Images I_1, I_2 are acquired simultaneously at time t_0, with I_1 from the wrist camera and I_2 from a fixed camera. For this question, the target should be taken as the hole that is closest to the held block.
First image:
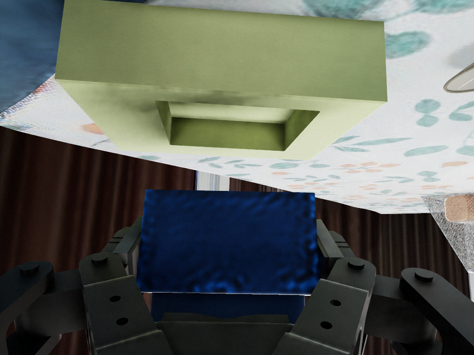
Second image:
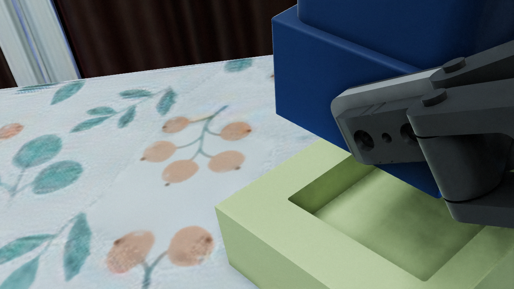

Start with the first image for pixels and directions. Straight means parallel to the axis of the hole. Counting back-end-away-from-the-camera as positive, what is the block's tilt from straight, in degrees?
-9 degrees
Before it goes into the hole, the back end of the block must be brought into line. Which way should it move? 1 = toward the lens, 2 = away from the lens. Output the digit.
2
